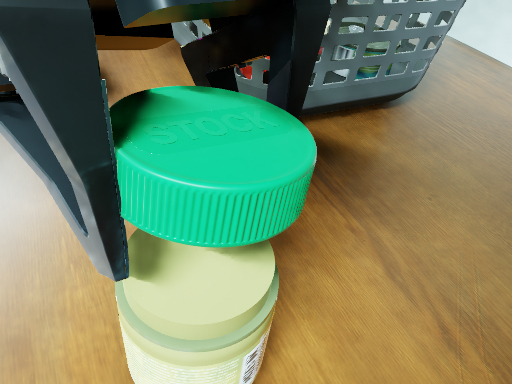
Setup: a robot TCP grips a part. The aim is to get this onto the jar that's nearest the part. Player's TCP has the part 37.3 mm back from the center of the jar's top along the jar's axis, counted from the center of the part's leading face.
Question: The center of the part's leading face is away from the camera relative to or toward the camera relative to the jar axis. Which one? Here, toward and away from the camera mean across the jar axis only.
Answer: away
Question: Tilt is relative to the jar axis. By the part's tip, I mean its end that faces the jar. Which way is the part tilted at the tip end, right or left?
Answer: Left
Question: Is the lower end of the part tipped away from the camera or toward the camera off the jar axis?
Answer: toward
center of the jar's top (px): (199, 256)
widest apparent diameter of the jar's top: 155 px
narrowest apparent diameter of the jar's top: 119 px
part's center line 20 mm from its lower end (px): (214, 126)
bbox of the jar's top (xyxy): [120, 205, 275, 324]
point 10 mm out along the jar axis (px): (200, 239)
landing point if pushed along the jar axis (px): (204, 252)
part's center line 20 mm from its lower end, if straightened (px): (209, 128)
